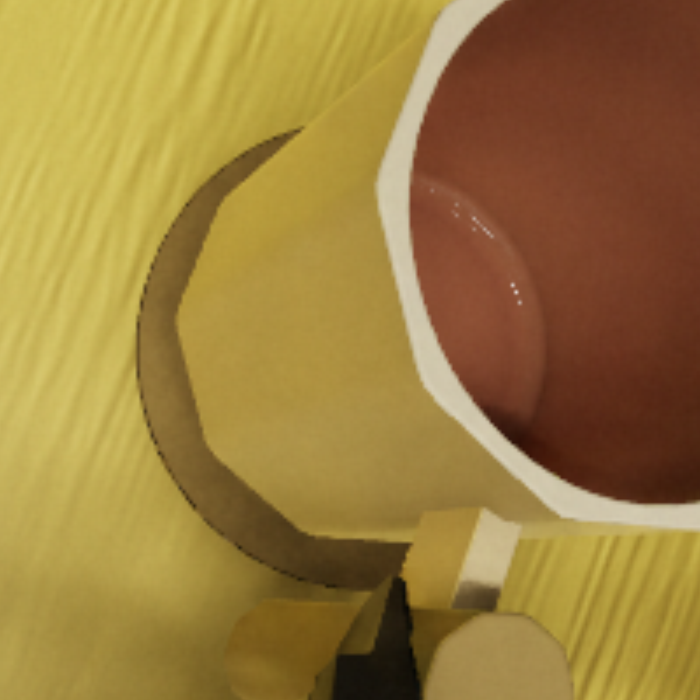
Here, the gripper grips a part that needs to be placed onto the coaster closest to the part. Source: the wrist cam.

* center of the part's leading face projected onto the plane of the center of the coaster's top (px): (356,351)
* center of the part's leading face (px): (375,344)
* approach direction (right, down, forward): [-0.29, -0.04, 0.96]
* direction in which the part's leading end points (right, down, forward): [-0.40, 0.02, 0.91]
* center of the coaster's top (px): (374,357)
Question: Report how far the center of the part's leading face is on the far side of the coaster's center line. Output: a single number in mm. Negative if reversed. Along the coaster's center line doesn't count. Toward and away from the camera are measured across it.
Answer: -3.3
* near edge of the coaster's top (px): (149,431)
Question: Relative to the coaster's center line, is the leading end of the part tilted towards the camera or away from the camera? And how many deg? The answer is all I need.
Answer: towards, 8 degrees
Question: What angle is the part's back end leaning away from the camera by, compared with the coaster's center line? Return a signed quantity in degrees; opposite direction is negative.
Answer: +8
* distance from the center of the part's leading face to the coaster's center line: 4.1 mm
